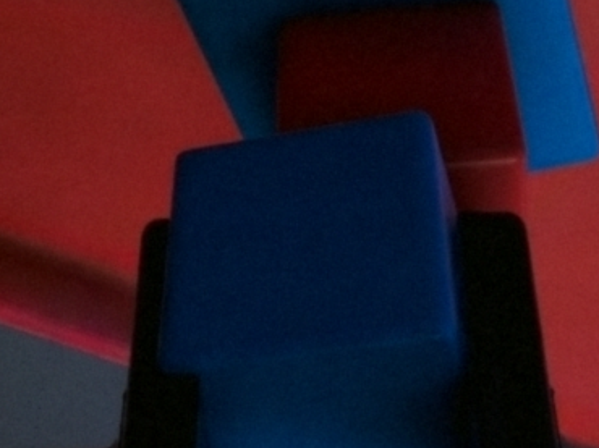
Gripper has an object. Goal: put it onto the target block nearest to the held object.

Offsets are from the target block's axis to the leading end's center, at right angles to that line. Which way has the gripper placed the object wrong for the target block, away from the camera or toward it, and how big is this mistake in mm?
Toward the camera, 9.1 mm.

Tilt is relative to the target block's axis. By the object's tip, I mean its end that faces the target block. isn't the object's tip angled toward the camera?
yes

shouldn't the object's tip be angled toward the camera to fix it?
no

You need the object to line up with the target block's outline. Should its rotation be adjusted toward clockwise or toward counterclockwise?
It should be adjusted toward clockwise.

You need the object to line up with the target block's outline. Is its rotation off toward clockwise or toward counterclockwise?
It's off toward counterclockwise.

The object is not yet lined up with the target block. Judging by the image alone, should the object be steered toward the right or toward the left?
Toward the right

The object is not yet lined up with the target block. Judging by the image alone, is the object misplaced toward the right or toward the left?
Toward the left

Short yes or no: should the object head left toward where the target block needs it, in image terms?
No

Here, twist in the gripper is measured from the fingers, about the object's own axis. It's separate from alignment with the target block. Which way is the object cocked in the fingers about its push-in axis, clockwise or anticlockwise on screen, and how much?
anticlockwise, 13°

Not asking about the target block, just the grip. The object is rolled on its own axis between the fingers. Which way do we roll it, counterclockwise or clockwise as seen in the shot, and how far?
Clockwise, 13°
